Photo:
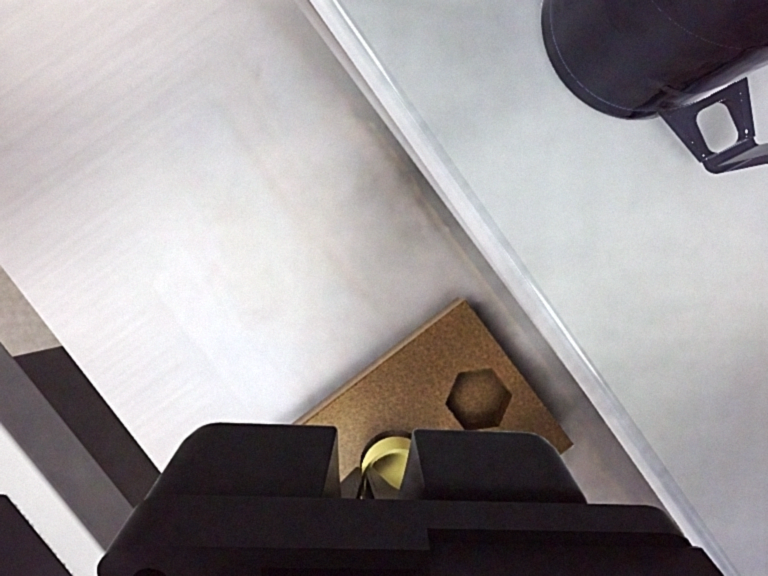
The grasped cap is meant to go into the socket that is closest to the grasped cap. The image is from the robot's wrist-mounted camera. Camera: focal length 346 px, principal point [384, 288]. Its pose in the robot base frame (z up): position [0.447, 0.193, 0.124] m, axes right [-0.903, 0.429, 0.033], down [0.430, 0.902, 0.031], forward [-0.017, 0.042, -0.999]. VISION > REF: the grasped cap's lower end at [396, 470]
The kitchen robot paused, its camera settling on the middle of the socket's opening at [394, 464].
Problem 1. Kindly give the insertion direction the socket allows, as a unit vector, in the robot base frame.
[0.00, 0.00, -1.00]
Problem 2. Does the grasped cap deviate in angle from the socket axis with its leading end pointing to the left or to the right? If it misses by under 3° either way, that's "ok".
ok
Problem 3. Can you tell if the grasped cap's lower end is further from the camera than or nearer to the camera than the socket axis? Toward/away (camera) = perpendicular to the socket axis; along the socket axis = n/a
Nearer
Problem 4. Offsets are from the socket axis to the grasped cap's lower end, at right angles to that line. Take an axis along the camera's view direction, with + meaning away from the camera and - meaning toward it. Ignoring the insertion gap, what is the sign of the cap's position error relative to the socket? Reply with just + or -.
-
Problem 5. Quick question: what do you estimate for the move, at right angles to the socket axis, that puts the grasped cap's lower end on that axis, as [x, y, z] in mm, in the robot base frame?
[0.9, 2.0, 0.0]
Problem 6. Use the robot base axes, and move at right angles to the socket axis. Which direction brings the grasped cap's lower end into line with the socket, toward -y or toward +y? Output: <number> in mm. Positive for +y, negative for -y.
2
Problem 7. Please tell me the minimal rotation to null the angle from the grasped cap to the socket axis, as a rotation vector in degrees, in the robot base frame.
[-2, 1, 0]
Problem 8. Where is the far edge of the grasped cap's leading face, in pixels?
[400, 504]
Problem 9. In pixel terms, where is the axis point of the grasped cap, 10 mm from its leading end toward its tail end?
[397, 482]
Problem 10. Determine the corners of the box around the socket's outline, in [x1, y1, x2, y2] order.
[360, 429, 429, 498]
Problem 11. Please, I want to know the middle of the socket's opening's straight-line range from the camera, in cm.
18.5 cm
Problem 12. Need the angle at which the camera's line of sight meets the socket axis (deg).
29°
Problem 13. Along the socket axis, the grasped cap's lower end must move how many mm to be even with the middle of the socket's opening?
9 mm
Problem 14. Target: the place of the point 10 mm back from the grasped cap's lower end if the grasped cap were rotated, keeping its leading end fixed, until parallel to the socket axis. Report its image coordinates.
[397, 483]
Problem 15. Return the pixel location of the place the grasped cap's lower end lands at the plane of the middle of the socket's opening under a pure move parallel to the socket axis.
[394, 459]
